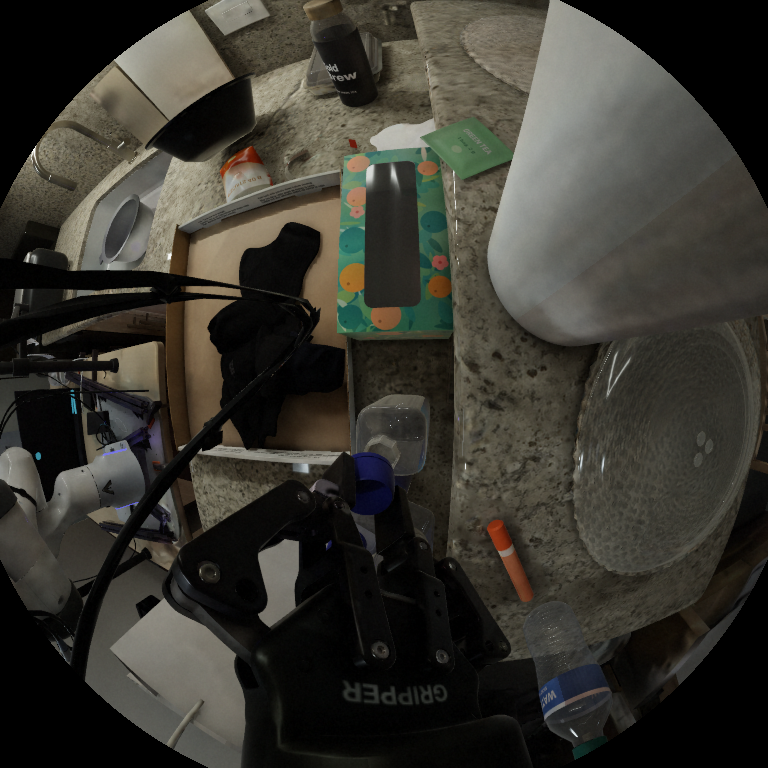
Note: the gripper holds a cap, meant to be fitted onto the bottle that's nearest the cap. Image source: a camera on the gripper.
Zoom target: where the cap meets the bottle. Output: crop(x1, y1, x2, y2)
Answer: crop(310, 420, 420, 530)
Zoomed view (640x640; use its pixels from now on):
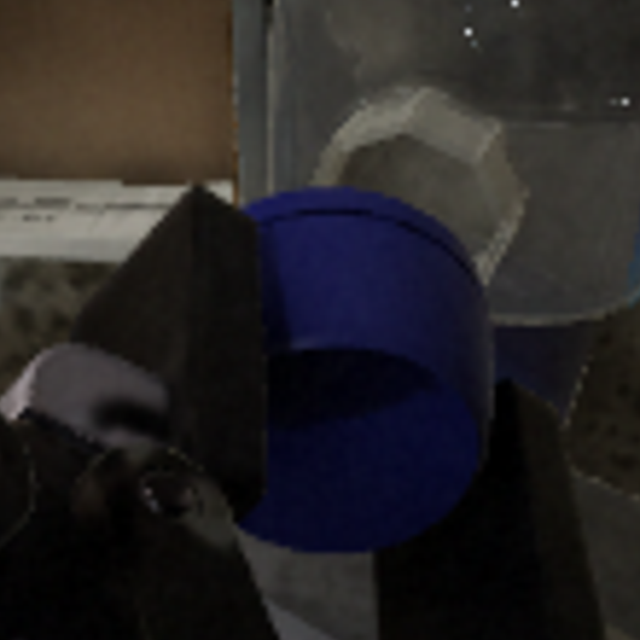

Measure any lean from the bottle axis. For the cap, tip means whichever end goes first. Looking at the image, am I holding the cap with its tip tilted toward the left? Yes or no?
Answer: Yes

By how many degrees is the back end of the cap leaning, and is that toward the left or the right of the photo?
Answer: 15°, toward the right.

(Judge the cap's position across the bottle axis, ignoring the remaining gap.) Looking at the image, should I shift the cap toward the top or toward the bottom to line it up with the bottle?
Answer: Shift it toward the bottom of the image.

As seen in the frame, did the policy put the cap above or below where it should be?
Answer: Above

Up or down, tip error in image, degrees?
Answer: Up 16°

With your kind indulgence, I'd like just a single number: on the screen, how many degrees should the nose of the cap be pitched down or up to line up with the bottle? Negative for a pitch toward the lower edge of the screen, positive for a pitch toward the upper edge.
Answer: -16°

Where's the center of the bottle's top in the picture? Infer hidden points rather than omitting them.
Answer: (401, 226)

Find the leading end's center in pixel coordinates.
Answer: (327, 314)

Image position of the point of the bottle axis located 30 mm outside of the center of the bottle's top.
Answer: (344, 312)

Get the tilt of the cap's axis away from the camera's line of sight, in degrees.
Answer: 37

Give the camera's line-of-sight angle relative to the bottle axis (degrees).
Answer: 21

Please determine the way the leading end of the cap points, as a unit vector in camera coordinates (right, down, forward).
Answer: [-0.09, -0.32, 0.94]

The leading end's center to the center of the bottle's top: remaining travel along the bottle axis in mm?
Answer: 36.5 mm

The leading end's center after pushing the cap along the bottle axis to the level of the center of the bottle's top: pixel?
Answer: (399, 209)

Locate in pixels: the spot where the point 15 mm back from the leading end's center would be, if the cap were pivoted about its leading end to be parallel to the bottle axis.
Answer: (288, 371)

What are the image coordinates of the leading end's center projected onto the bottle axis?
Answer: (330, 334)
